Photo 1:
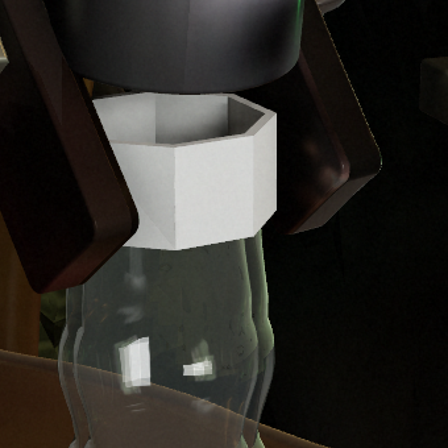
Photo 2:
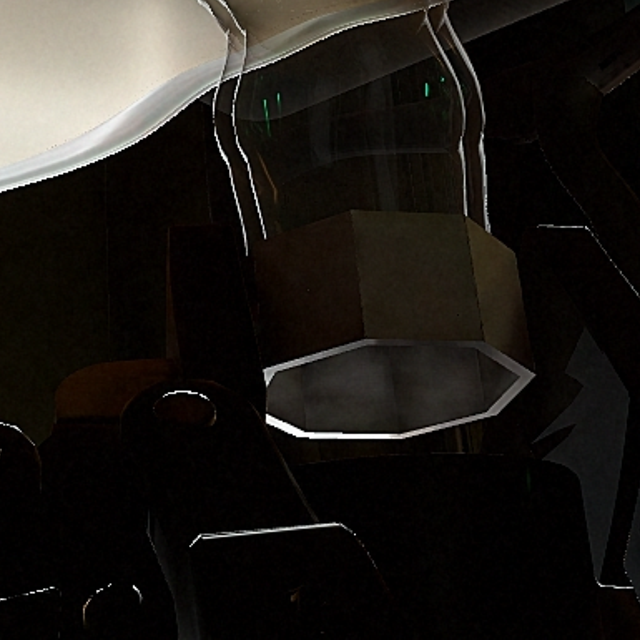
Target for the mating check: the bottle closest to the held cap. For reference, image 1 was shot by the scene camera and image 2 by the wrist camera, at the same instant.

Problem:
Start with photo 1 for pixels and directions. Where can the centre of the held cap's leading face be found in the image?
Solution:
(168,48)
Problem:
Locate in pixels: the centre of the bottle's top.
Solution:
(163,116)
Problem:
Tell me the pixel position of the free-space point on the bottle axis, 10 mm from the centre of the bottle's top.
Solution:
(162,43)
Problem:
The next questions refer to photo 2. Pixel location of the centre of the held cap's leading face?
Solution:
(399,483)
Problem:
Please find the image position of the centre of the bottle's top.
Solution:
(385,392)
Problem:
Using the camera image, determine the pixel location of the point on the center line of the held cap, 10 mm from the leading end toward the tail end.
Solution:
(408,586)
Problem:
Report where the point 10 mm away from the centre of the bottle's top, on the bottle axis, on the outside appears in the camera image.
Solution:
(396,487)
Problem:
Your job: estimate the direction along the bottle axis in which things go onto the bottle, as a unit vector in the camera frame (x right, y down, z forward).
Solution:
[-0.03, -0.87, 0.49]
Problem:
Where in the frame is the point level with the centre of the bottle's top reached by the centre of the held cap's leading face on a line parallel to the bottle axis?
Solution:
(388,394)
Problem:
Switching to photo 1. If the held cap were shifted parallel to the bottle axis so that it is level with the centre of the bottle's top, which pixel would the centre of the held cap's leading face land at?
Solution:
(168,117)
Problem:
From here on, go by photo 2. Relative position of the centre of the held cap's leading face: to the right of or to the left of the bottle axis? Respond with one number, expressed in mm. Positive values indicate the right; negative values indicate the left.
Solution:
0.2
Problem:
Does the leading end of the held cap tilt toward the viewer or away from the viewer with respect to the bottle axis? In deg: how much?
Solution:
toward, 7°
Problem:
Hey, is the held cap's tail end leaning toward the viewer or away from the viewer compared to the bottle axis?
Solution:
away
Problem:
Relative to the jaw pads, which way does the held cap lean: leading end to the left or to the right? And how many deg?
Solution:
left, 1°
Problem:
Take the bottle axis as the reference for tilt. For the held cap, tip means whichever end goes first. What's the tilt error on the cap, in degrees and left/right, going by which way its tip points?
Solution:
2° right
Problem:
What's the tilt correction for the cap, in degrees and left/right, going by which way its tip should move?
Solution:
2° left
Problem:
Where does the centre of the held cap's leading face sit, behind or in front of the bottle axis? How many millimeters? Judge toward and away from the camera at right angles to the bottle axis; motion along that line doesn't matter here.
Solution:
behind, 0.7 mm
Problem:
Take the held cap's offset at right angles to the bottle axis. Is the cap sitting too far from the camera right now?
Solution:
Yes
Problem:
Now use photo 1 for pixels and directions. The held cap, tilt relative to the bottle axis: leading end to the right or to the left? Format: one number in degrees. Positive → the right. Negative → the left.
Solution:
-4
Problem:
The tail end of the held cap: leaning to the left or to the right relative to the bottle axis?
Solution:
right
